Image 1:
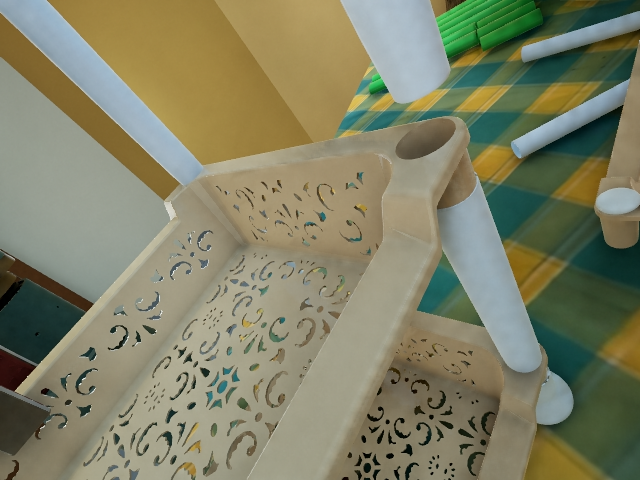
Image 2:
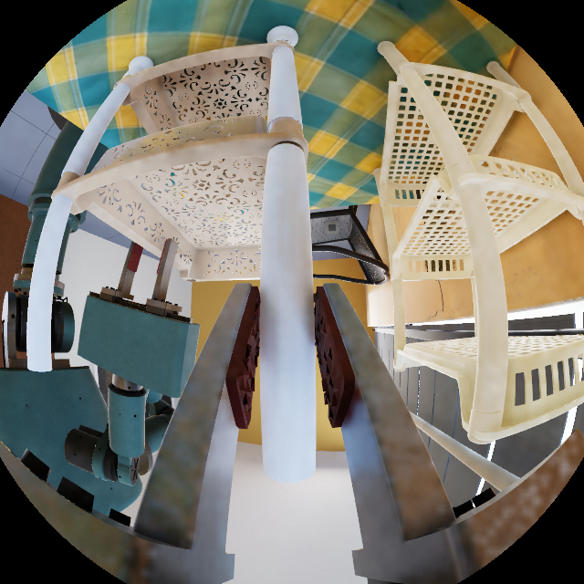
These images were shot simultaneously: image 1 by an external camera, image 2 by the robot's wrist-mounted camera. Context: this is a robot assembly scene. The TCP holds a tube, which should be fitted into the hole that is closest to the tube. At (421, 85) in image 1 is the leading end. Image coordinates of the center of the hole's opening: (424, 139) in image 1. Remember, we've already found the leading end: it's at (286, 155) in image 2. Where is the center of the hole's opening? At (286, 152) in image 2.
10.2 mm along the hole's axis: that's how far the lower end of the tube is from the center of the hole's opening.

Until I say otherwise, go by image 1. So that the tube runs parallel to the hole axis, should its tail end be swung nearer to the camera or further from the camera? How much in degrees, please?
0.8° nearer
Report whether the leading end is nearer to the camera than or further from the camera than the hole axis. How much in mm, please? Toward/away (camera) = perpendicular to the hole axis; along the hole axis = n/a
7 mm further
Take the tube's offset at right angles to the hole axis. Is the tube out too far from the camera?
Yes
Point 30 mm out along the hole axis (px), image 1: (372, 28)
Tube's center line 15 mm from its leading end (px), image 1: (397, 28)
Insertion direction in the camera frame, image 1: [0.54, 0.64, 0.55]
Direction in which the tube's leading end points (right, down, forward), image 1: [0.54, 0.64, 0.54]
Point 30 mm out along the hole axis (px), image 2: (287, 204)
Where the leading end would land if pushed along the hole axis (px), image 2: (285, 139)
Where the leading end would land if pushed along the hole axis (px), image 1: (435, 118)
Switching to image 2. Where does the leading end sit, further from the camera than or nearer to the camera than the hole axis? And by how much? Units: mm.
9 mm nearer
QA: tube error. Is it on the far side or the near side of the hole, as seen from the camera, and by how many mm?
Near side, 9 mm
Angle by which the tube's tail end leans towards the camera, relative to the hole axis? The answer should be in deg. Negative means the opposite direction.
+0.6
